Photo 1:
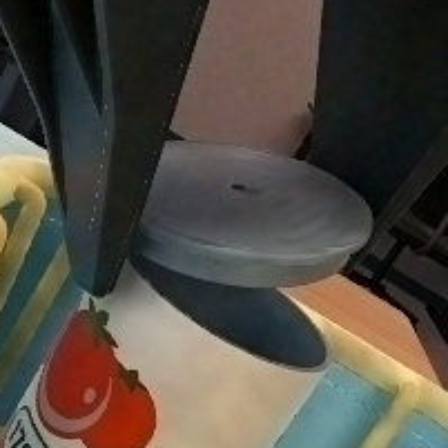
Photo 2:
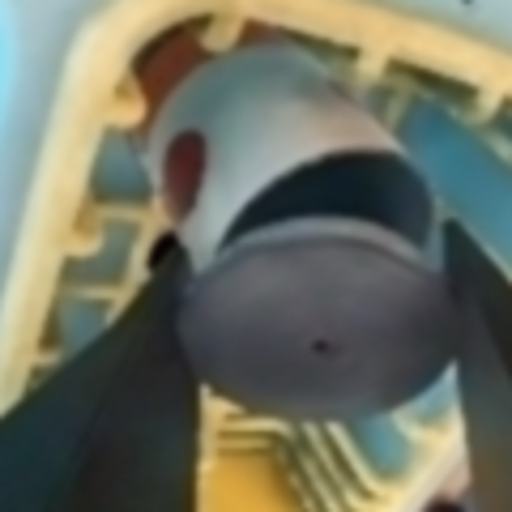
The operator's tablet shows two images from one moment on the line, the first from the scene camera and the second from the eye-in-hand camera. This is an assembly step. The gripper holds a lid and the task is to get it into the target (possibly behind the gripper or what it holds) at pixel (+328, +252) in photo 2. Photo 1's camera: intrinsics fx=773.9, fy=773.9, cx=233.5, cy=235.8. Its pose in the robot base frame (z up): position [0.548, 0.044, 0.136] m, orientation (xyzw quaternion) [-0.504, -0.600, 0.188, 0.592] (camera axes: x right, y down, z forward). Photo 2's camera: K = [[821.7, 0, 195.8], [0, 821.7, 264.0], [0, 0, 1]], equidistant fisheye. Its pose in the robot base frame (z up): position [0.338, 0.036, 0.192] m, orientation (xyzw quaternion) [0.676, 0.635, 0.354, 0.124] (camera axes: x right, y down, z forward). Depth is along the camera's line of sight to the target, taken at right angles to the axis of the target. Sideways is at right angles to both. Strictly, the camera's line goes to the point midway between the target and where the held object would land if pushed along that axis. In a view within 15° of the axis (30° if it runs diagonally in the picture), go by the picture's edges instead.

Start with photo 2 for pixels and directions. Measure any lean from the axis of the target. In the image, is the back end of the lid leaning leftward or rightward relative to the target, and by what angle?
Leftward, 22°
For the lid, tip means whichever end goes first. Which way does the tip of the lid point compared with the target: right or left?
Right
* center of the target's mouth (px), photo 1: (227, 293)
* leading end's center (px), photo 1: (231, 227)
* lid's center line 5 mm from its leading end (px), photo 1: (236, 200)
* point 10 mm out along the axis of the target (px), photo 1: (256, 248)
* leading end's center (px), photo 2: (319, 310)
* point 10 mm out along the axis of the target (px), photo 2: (353, 288)
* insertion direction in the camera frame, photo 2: [-0.32, -0.62, 0.72]
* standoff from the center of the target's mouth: 12 mm
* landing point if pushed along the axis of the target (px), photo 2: (291, 266)
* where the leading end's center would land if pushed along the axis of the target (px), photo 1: (196, 282)
